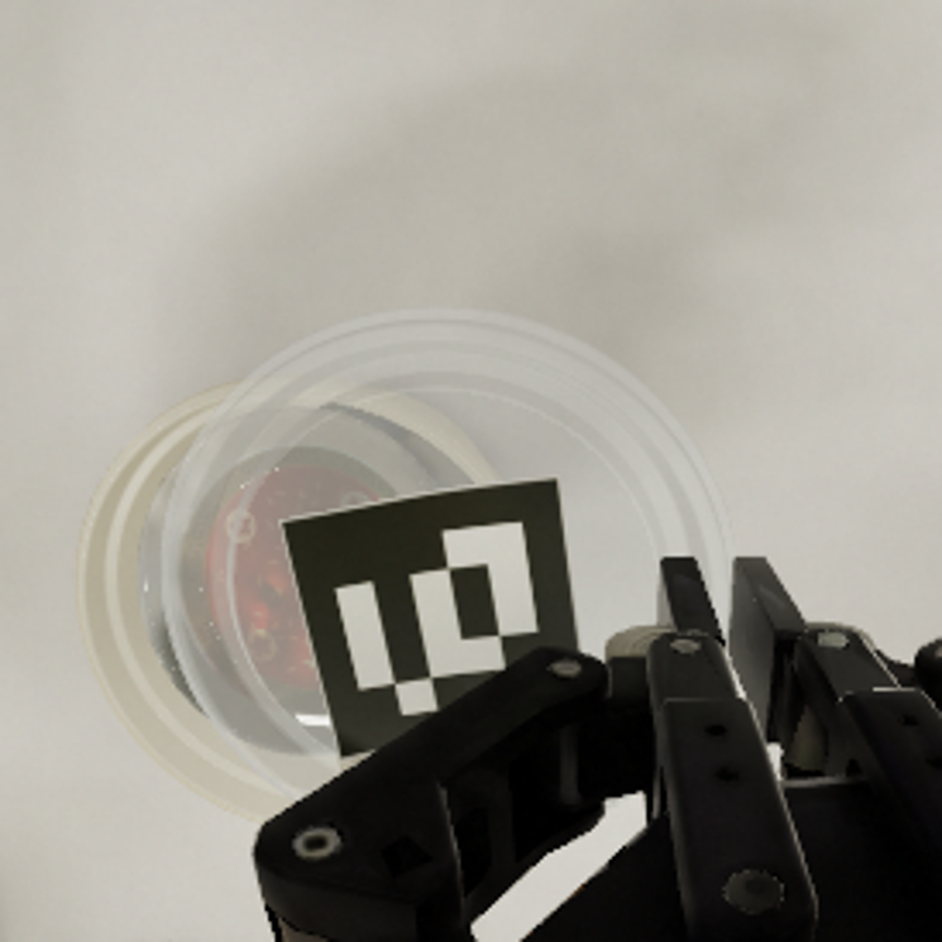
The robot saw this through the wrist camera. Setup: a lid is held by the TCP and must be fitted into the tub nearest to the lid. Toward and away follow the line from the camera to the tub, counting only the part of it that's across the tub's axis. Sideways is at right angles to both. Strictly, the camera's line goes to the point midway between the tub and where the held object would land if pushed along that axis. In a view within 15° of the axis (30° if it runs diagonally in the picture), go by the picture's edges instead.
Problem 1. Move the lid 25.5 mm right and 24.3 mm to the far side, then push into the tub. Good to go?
No. That move goes the wrong way. Move the lid 25.5 mm left and 24.3 mm to the far side. Then push it straight in.

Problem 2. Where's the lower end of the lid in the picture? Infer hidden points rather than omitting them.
(443, 600)

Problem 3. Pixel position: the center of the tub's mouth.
(298, 637)

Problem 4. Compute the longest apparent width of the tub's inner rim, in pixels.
476

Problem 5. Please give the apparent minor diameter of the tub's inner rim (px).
415

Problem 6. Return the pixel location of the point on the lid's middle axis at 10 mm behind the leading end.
(438, 620)

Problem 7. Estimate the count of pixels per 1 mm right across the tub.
4.4

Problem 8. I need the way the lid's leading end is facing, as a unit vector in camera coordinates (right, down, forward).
[-0.04, -0.38, 0.92]

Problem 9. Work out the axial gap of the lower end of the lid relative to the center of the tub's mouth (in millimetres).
3.5

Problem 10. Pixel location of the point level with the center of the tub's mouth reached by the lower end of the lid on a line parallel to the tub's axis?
(445, 593)
